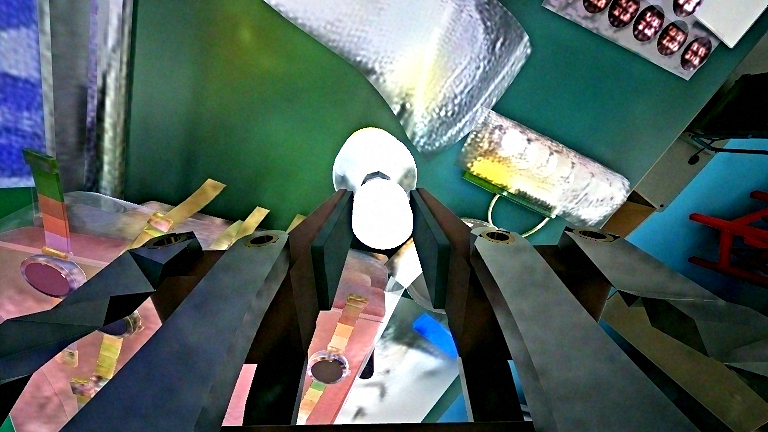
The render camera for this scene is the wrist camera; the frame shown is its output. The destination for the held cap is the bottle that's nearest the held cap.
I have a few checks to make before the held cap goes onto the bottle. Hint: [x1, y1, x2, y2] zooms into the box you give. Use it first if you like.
[310, 140, 430, 260]
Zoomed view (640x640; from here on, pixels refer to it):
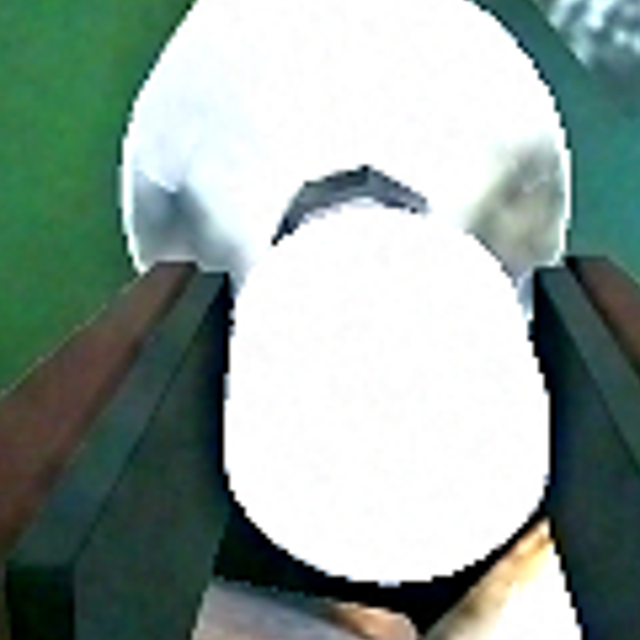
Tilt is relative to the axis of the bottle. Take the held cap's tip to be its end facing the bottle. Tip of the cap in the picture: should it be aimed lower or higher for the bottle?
lower
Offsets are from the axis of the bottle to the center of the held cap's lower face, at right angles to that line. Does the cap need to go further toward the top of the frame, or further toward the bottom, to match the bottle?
Further toward the bottom
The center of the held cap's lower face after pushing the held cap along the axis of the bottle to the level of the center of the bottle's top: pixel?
(374, 257)
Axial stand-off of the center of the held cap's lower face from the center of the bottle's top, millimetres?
Can't tell exactly from nearly end-on: probably 26 to 42 mm. A look from the side would help.
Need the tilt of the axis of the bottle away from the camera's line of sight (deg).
14
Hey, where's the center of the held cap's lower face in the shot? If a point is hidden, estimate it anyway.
(377, 345)
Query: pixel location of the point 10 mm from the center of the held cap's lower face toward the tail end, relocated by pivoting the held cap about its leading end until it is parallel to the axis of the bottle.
(378, 379)
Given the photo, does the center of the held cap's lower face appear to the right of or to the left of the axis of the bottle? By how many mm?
2.2 mm right
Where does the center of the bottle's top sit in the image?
(356, 278)
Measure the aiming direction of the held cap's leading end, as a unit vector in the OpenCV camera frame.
[-0.02, -0.54, 0.84]
